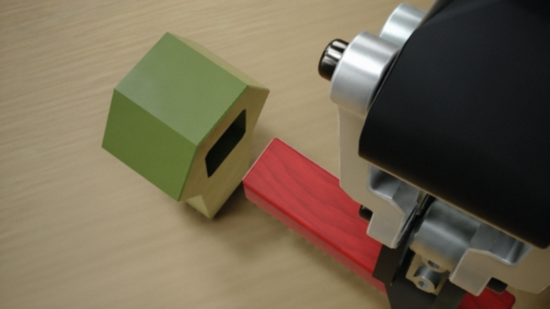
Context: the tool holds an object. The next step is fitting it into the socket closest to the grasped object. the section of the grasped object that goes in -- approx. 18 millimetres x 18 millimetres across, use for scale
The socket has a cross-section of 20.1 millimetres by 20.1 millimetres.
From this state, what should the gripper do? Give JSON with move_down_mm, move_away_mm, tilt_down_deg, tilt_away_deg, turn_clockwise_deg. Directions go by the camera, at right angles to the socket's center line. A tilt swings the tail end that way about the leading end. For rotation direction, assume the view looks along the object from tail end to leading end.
{"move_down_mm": 0.0, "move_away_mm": 0.1, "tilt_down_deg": 0, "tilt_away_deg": -1, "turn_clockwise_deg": 6}
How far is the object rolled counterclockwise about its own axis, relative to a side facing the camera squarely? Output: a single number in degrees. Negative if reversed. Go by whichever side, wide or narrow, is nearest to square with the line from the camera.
-11.7
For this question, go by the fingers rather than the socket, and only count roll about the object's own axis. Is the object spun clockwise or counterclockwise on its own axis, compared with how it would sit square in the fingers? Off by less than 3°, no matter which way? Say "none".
Counterclockwise
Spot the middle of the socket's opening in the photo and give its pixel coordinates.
x=226, y=144
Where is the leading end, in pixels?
x=258, y=165
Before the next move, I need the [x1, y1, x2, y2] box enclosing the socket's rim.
[204, 106, 245, 179]
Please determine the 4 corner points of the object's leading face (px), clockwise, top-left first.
x=274, y=133, x=275, y=151, x=242, y=195, x=239, y=182
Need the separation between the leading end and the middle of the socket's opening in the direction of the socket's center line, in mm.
12.1
